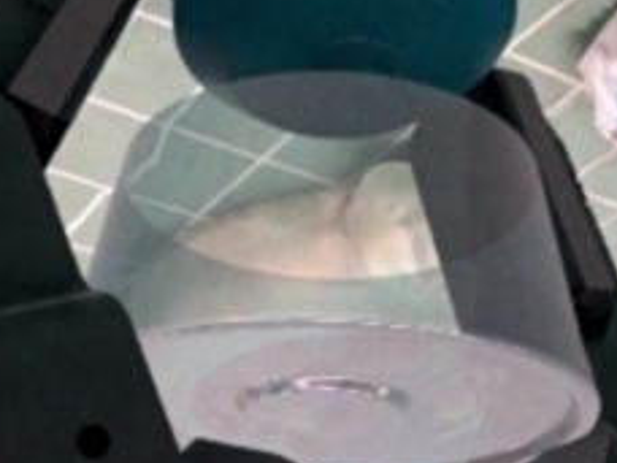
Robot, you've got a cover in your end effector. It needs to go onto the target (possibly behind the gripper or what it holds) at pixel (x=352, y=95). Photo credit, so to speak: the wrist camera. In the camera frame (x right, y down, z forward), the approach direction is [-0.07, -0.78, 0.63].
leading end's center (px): (330,192)
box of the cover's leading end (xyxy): [121, 70, 540, 278]
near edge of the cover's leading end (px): (316,70)
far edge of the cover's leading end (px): (340,278)
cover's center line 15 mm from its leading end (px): (326,315)
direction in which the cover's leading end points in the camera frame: [0.02, -0.82, 0.58]
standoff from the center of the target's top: 9.7 mm
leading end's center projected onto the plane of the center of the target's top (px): (326,125)

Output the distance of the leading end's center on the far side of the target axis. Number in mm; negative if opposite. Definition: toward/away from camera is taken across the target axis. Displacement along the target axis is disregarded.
+5.4

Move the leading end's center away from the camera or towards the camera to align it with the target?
towards

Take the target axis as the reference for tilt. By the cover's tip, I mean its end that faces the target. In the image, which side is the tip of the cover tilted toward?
Right

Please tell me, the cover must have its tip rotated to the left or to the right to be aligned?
To the left.

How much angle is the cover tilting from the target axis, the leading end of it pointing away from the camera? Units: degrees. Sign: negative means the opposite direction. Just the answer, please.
-3

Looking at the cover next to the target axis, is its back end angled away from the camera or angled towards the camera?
away
